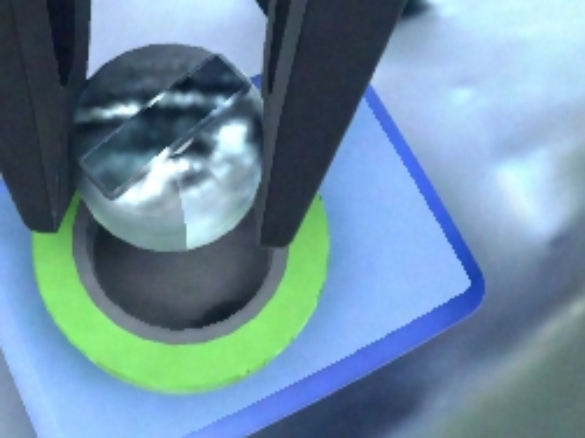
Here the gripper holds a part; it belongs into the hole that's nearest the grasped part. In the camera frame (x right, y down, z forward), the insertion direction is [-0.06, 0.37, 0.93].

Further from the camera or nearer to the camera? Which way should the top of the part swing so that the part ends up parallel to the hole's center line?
Further
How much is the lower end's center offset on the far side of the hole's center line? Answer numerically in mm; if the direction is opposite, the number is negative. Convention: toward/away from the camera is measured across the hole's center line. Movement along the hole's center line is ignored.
8.1
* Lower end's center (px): (169, 161)
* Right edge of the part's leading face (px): (263, 158)
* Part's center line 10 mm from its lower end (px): (166, 129)
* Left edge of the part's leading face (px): (76, 164)
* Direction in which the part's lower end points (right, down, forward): [-0.05, 0.32, 0.94]
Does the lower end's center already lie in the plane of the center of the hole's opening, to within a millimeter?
No
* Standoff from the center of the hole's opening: 4.6 mm
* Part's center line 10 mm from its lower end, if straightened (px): (168, 125)
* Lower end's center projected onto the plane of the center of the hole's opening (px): (170, 175)
